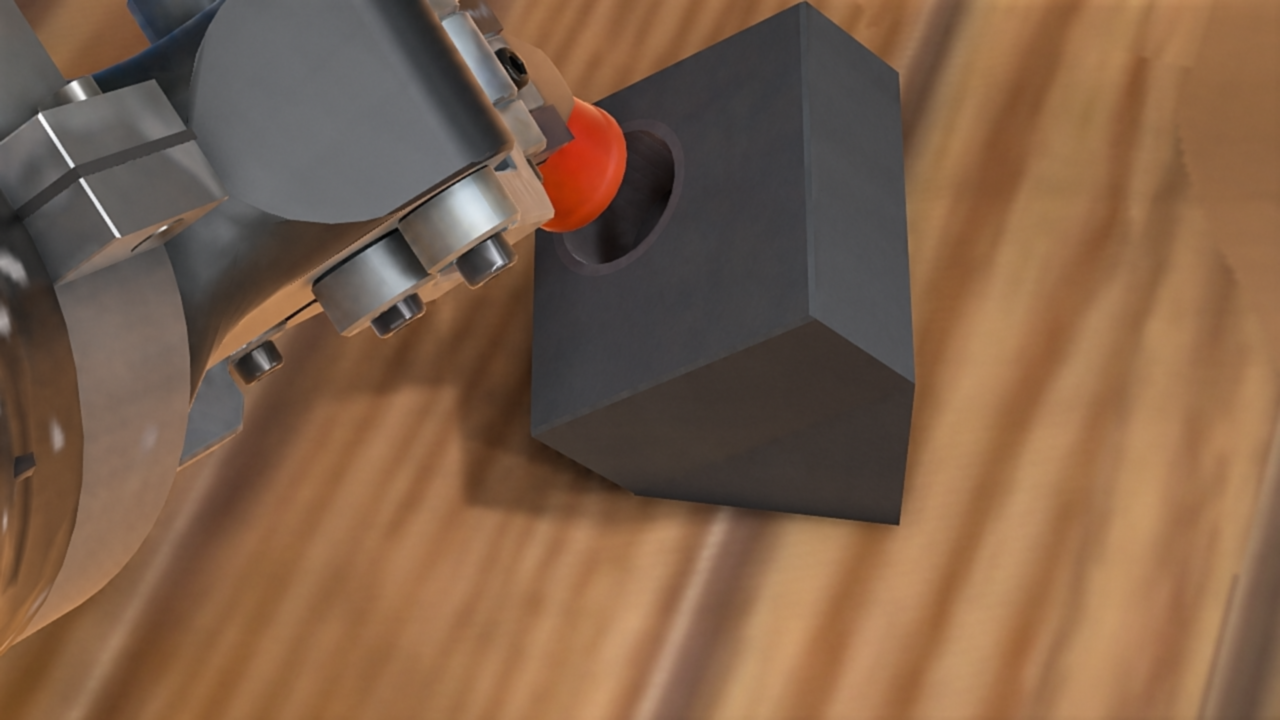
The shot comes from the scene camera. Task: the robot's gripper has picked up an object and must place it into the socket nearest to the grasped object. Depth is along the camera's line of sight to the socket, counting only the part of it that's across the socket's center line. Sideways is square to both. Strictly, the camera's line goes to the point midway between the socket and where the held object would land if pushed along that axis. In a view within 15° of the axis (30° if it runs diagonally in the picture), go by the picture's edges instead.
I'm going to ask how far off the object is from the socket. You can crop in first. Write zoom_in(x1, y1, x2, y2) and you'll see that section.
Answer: zoom_in(450, 30, 710, 290)
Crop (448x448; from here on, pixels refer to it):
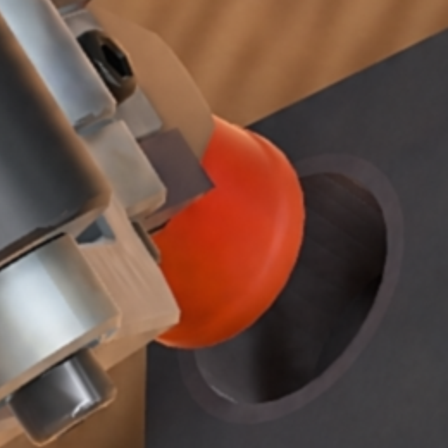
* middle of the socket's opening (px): (288, 287)
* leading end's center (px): (213, 241)
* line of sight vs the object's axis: 42°
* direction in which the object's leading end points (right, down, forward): [0.57, 0.28, 0.77]
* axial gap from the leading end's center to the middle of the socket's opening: 9 mm
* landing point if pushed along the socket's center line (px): (285, 289)
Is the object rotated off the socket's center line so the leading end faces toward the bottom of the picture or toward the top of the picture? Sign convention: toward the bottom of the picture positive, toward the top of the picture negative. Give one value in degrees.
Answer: -3
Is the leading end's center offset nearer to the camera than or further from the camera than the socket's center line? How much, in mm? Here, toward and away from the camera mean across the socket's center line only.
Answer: 0 mm
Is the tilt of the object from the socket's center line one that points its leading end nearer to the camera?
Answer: no
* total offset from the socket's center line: 0 mm
